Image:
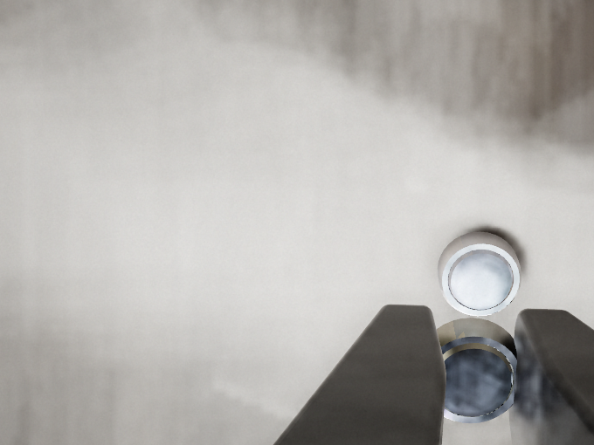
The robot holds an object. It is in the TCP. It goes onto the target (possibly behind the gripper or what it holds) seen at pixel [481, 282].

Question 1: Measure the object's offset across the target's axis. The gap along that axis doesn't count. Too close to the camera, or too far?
Too close.
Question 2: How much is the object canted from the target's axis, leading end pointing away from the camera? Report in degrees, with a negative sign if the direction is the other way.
-2.3
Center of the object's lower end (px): [468, 361]
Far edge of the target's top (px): [489, 319]
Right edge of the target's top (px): [521, 273]
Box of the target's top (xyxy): [441, 244, 521, 320]
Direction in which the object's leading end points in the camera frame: [0.00, -0.28, 0.96]
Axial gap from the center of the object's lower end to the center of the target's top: 24.5 mm
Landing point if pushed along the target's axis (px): [445, 247]
